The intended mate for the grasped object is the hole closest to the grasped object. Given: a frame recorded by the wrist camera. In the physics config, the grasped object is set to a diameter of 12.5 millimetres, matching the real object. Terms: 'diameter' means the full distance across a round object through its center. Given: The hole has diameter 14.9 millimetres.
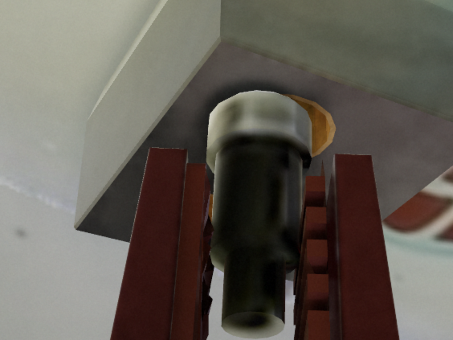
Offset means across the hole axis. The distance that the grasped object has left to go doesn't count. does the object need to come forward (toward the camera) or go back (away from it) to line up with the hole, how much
back, 7 mm
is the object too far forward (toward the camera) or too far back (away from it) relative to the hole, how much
too far forward, 7 mm
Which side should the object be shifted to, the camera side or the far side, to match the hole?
The far side, 7 mm.
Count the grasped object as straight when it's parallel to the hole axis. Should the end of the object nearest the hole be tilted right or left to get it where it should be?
left
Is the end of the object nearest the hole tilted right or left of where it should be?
right
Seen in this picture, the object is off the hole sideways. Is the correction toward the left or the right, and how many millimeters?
Toward the right, 2 mm
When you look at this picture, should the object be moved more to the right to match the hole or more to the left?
right
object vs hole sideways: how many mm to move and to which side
2 mm, right
